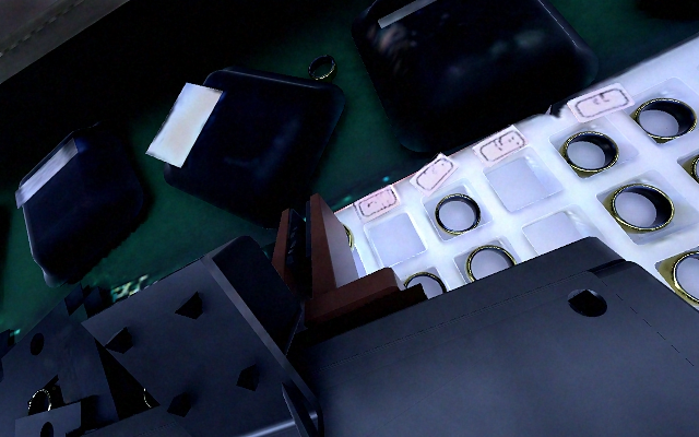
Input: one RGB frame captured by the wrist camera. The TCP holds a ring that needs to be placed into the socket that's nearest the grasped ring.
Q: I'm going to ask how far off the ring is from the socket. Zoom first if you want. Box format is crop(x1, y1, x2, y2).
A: crop(220, 150, 400, 330)
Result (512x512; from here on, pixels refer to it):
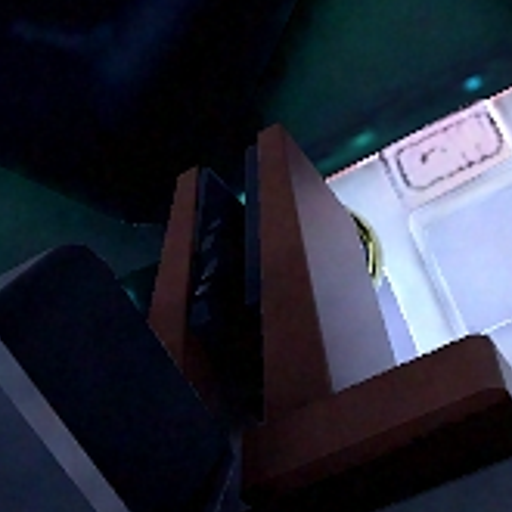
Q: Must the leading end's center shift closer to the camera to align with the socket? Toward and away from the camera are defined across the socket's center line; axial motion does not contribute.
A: Yes
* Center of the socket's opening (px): (334, 322)
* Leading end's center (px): (328, 262)
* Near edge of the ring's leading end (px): (382, 282)
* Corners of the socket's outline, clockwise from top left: (254, 289), (369, 234), (422, 359), (298, 414)
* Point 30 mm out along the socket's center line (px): (277, 306)
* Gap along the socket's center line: 5 mm
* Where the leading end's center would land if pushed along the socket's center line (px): (336, 265)
